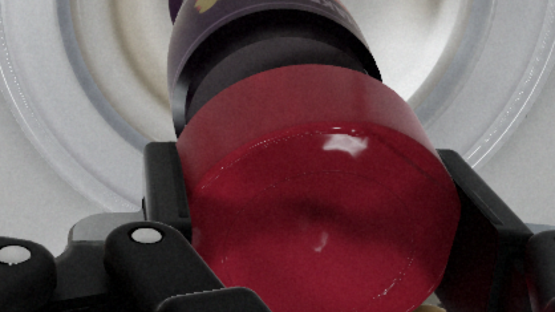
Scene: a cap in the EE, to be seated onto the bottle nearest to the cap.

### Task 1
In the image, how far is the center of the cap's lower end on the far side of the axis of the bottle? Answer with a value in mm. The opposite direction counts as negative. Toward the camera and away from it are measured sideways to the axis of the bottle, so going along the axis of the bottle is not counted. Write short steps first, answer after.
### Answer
Leading end at (297, 177), bottle at (284, 131)
Gap along the axis ≈ 20.9 mm
Pushed straight on, it lands at (283, 132)
Its miss has a component of 0.7 px further from the camera
Scale that way ≈ 4.26 px/mm
Offset = 0.7 / 4.26 = 0.2 mm
Answer: +0.2

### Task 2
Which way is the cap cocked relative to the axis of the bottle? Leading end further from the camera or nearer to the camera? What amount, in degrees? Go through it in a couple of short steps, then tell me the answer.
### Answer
If it were straight, the cap would be seen about 28° from end-on
It's seen about 37° from end-on
Its tail end leans 37 - 28 = 9° further from the camera, so its leading end points nearer to the camera
Answer: 9 degrees nearer
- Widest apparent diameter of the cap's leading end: 263 px
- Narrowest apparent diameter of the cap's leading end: 208 px
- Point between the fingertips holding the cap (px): (292, 185)
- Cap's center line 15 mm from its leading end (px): (312, 227)
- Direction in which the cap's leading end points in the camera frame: [-0.01, -0.50, 0.87]
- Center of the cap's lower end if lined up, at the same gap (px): (298, 175)
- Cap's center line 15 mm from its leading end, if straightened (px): (309, 216)
